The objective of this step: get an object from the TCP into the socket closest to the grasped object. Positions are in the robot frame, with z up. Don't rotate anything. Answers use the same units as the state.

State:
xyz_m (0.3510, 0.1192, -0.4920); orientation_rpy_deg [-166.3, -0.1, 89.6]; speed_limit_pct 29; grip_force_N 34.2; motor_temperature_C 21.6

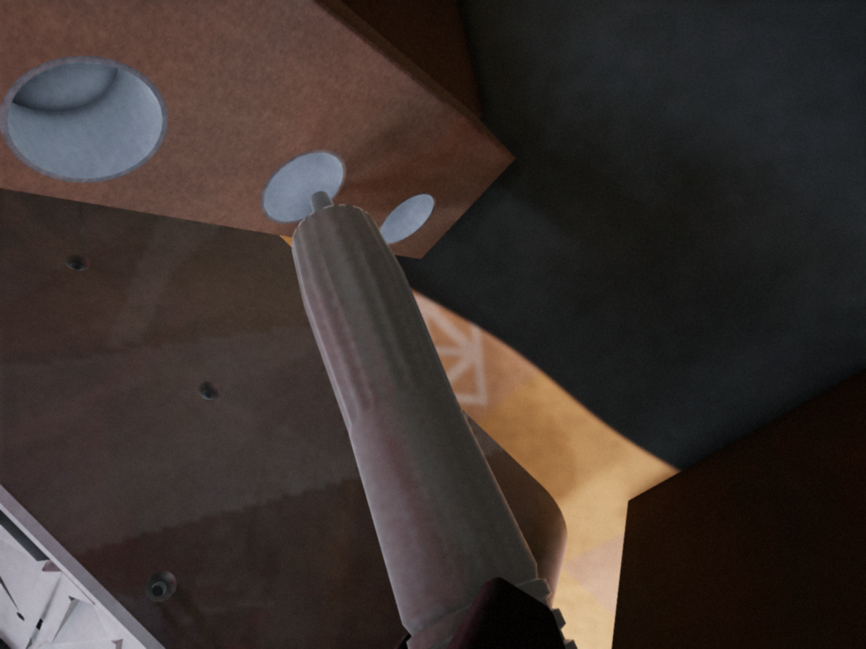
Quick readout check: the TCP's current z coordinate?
-0.4920 m
